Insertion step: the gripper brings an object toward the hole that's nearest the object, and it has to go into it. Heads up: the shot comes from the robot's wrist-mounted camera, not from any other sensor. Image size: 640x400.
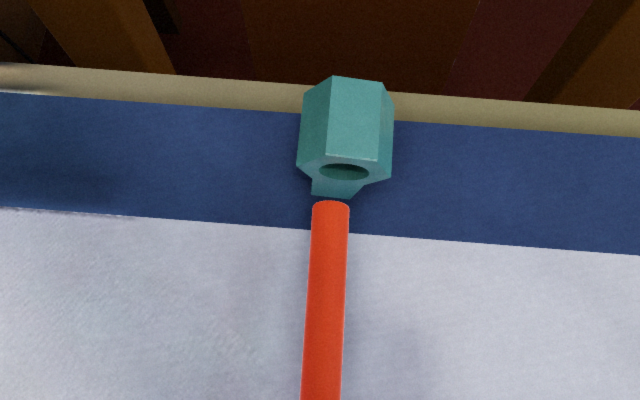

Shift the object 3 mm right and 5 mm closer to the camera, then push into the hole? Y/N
No. Tilt the object's back end 5° farther from the camera, pivoting on its leading end. Then make that move, and push it straight in.
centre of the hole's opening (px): (343, 172)
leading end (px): (331, 205)
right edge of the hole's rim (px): (369, 174)
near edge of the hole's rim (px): (344, 163)
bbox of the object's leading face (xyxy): [312, 199, 349, 211]
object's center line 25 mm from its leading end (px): (326, 279)
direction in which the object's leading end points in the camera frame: [0.06, -0.94, 0.34]
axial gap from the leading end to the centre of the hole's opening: 11 mm
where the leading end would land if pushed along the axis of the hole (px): (333, 176)
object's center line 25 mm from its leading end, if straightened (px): (324, 280)
